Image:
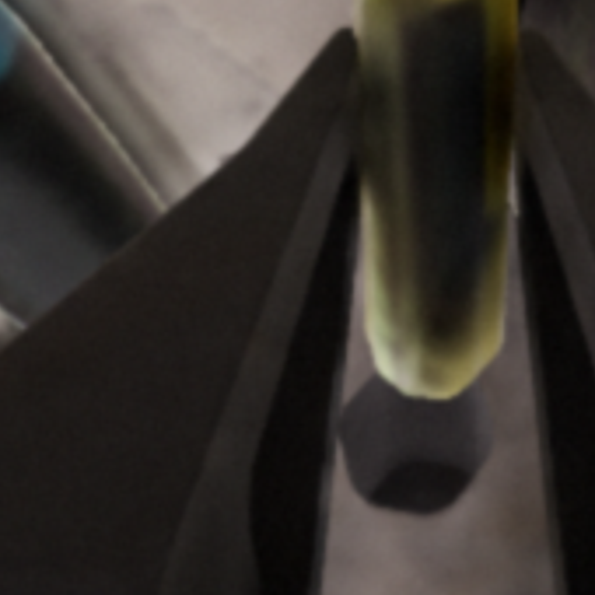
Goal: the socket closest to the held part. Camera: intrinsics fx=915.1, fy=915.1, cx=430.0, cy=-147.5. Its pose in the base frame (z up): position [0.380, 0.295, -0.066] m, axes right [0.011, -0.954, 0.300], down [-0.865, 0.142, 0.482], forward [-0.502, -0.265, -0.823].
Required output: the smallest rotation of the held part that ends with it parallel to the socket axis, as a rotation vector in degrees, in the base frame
[0, -7, 3]

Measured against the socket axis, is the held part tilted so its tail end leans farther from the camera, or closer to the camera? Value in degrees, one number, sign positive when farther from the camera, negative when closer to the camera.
+8
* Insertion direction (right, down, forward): [0.02, 0.86, 0.51]
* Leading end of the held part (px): (434, 361)

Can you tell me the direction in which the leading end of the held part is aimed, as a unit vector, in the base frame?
[-0.99, 0.02, 0.13]
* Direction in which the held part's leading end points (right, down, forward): [0.00, 0.92, 0.38]
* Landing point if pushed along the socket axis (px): (435, 409)
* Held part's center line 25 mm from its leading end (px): (433, 230)
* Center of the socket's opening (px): (416, 428)

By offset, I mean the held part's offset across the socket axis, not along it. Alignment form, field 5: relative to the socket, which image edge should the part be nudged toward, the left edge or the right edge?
Left edge

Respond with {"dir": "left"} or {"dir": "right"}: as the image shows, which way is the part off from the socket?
{"dir": "right"}
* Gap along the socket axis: 1.30 cm

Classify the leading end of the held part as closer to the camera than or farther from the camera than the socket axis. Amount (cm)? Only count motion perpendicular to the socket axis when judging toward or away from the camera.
0.25 cm farther
